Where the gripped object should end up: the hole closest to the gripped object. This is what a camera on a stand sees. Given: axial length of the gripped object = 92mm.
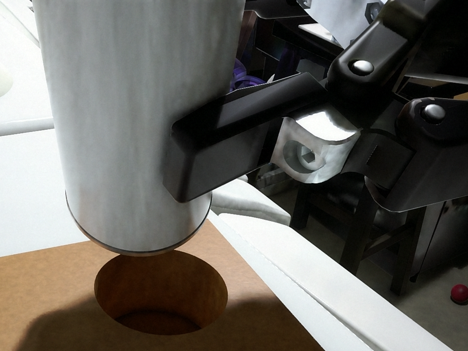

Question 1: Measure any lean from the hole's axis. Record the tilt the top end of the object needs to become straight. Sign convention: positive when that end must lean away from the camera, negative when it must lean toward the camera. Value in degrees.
27°
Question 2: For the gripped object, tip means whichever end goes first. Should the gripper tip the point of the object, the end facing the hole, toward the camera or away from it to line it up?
Toward the camera
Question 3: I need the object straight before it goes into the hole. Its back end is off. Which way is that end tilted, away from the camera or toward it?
Toward the camera.
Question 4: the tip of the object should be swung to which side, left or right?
left
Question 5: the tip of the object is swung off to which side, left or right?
right
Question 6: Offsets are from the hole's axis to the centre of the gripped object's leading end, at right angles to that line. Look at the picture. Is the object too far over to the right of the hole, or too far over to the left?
left
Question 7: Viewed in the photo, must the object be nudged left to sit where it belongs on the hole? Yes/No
No
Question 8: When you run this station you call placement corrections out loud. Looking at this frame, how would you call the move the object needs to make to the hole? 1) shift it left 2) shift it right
2
